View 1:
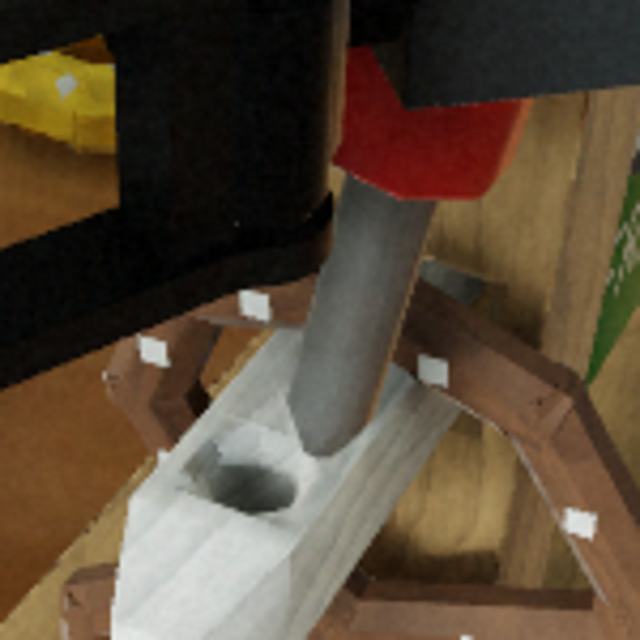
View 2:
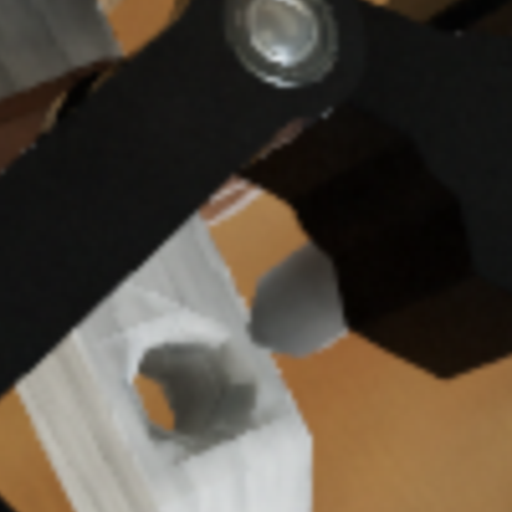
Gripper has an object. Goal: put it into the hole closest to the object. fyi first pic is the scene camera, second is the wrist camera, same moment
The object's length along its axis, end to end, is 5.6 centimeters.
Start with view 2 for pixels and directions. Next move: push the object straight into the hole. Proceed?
No. Swing the object's tail end 4° to the left and 7° toward the bottom of the picture, pivoting on its leading end. Shift the object 0.34 cm to the left and 0.32 cm toward the bottom of the picture. Then push it straight in.
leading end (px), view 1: (318, 449)
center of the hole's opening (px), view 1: (255, 469)
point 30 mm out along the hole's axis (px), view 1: (276, 126)
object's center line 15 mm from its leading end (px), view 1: (363, 290)
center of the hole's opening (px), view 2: (191, 380)
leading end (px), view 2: (262, 333)
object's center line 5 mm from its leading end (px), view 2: (300, 307)
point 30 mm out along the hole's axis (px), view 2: (407, 254)
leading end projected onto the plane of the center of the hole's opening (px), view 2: (240, 346)
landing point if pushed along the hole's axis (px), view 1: (315, 484)

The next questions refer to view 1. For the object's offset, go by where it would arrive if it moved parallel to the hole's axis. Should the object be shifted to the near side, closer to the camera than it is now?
No

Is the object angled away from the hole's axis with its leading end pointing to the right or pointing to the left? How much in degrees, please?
8° left

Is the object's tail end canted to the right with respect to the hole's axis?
yes
